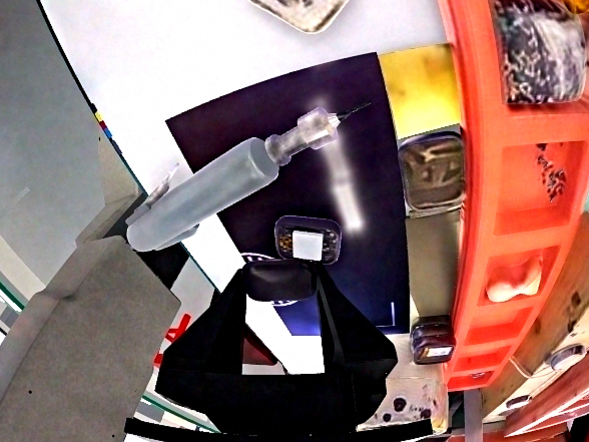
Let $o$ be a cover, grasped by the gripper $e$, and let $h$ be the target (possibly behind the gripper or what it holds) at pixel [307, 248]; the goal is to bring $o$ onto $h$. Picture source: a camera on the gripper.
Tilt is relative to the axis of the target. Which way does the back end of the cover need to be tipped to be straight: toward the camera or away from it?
The back end needs to be tipped away from the camera.
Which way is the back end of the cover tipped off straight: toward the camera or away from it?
The back end is tipped toward the camera.
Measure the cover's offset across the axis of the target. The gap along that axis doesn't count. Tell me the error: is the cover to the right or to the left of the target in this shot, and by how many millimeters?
To the left, 11.1 millimeters
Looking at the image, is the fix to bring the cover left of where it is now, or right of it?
The fix is to bring it right.
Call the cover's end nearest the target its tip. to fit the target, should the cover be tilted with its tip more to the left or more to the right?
right
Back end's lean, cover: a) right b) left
a
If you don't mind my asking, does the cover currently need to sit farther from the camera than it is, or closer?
farther
